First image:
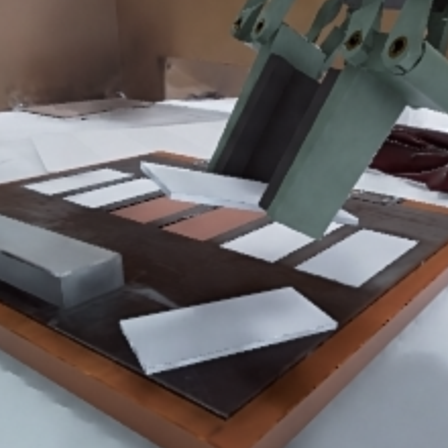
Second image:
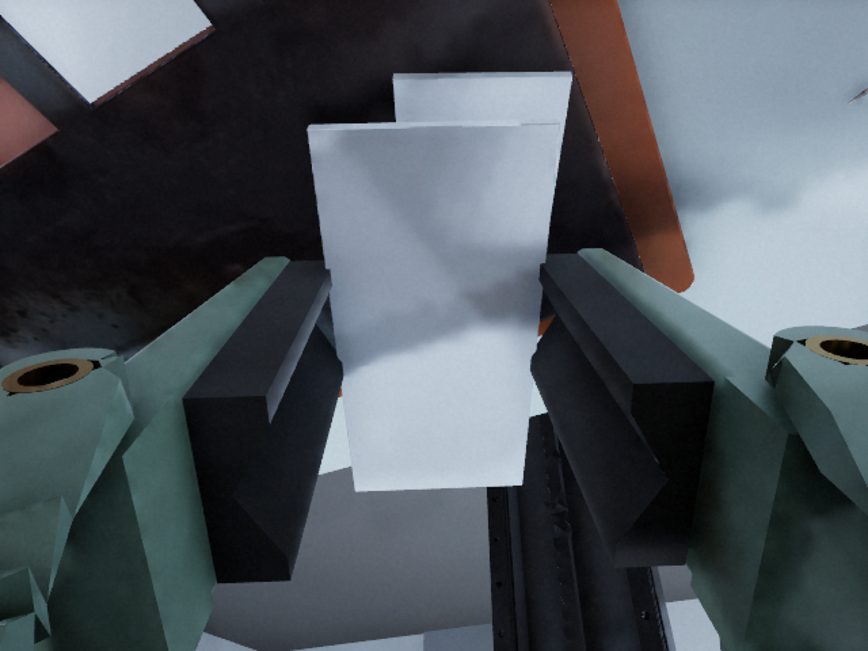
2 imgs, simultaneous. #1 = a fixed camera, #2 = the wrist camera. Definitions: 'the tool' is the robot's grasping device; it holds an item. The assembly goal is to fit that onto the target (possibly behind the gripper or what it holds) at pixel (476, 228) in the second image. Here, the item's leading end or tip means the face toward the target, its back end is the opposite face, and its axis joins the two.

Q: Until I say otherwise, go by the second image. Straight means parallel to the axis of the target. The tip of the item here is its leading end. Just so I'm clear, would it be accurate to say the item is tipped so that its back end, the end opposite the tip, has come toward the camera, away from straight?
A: Yes
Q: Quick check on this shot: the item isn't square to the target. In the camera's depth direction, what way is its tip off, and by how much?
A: Away from the camera, 14°
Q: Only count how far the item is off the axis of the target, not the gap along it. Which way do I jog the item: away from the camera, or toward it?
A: away
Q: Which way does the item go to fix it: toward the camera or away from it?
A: Away from the camera, 12.7 mm.
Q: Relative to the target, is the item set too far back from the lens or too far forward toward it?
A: Too far forward toward the lens, 12.7 mm.
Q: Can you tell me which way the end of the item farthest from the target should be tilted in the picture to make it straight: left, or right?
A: Left
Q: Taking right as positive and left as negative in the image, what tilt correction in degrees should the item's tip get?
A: 4°
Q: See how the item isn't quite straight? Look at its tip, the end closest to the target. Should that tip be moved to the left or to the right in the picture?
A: Right
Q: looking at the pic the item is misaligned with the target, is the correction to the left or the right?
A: to the right
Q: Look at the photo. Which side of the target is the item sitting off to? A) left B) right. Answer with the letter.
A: A
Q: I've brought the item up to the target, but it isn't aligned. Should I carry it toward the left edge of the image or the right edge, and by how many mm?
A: The right edge, 8.4 mm
